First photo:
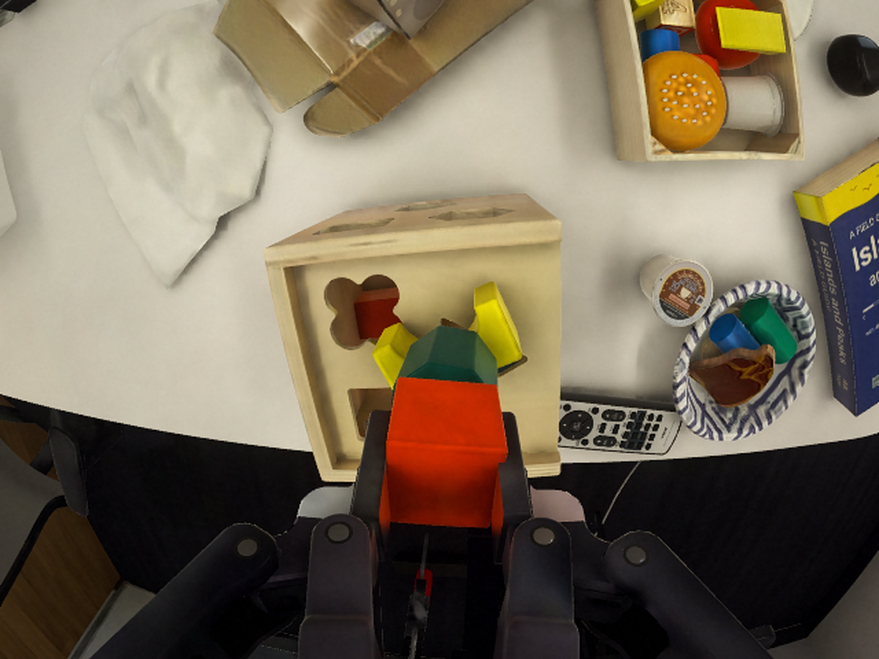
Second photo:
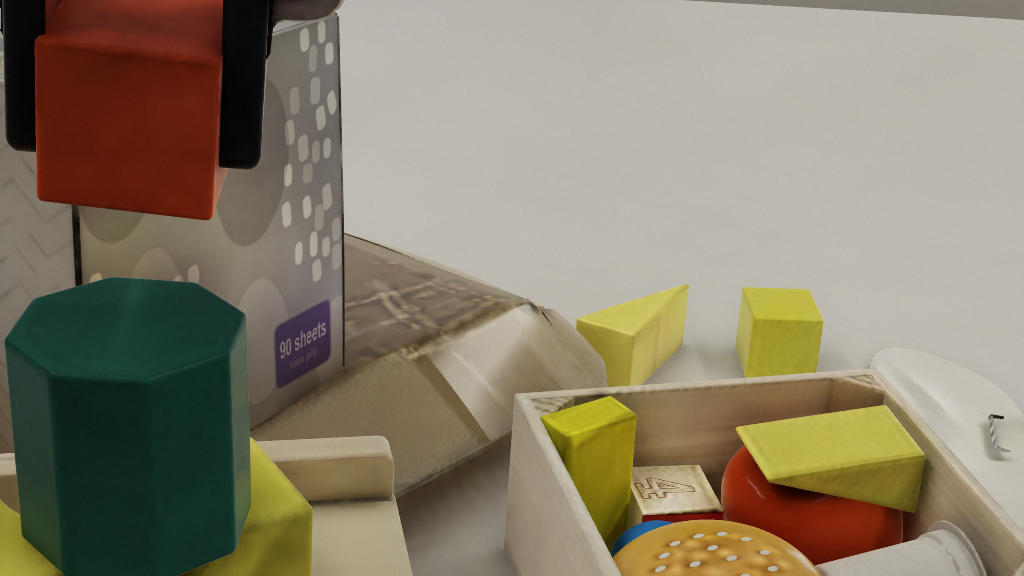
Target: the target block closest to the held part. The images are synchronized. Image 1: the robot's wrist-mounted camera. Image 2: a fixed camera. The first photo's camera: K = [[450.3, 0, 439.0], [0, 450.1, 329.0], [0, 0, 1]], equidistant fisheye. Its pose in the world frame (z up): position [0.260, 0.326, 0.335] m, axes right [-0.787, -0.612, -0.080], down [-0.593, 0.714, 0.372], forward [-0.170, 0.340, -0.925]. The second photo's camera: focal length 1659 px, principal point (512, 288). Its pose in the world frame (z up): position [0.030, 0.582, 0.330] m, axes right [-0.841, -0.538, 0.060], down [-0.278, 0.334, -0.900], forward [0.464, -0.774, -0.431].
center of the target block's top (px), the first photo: (442, 414)
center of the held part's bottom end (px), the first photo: (443, 420)
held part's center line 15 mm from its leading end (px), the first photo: (442, 454)
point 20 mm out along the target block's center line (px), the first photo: (438, 447)
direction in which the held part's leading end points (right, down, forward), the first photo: [0.02, -0.45, 0.89]
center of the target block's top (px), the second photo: (127, 323)
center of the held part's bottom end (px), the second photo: (141, 172)
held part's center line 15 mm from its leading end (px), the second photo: (143, 92)
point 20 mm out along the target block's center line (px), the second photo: (122, 215)
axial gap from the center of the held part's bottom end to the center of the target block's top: 22.7 mm
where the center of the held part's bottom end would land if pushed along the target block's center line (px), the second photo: (145, 292)
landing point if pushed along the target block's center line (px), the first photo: (448, 384)

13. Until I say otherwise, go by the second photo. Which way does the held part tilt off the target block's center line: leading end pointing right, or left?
left

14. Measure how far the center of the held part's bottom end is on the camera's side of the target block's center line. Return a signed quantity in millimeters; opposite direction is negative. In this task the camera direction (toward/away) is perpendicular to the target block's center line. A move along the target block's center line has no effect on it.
-11.9

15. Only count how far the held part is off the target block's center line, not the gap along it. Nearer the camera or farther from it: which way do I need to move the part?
Nearer the camera.

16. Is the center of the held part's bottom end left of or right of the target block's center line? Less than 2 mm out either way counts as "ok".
right

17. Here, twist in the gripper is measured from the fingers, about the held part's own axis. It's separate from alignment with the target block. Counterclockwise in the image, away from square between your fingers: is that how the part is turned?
No

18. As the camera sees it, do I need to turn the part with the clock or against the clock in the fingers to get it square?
against

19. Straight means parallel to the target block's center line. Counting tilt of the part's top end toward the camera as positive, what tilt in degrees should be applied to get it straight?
-5°

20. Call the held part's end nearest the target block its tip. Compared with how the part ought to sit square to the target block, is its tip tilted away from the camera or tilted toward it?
Away from the camera
